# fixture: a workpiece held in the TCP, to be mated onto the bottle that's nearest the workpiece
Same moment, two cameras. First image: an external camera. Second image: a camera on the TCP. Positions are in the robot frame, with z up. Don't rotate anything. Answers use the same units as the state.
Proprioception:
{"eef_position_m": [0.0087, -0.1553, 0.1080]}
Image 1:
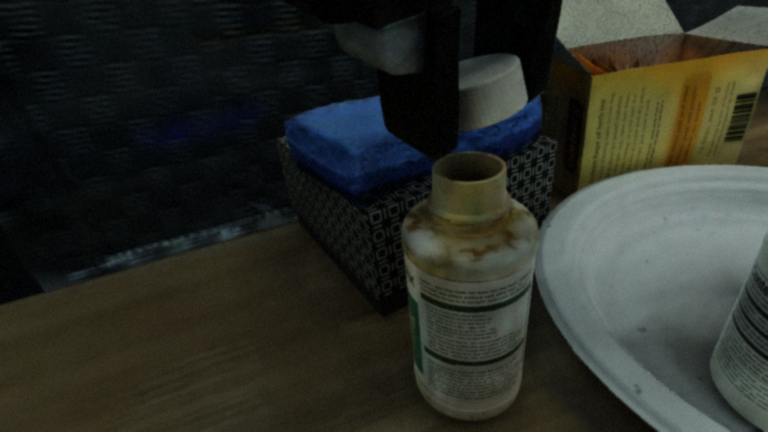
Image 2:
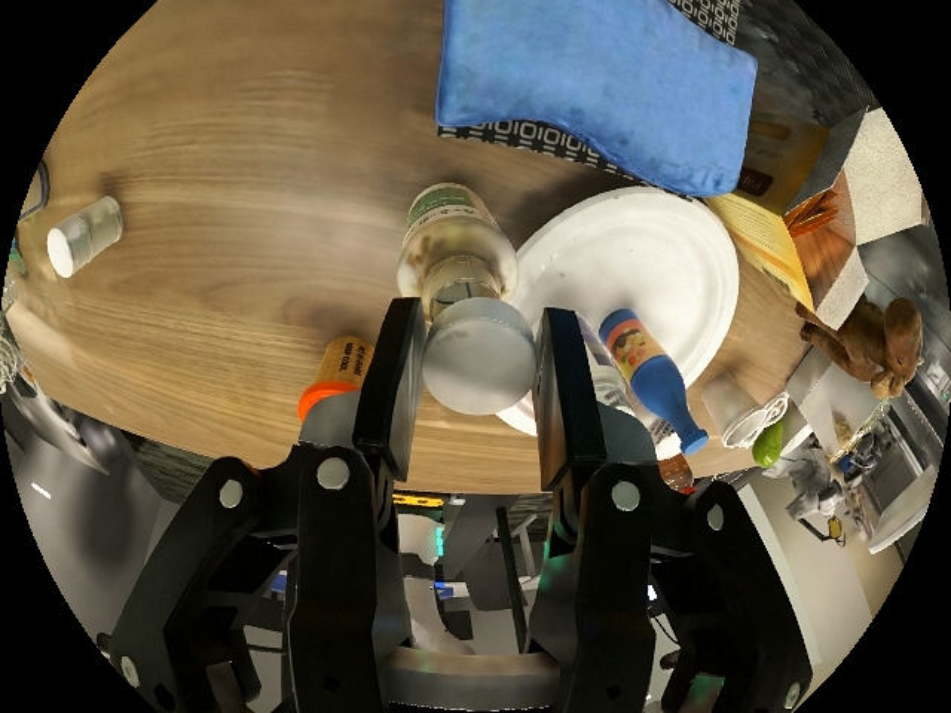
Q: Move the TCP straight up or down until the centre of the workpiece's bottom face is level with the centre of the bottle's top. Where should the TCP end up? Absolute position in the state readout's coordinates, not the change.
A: [0.0087, -0.1553, 0.0921]

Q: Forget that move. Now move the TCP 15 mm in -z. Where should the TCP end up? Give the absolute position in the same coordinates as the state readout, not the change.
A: [0.0087, -0.1553, 0.0930]
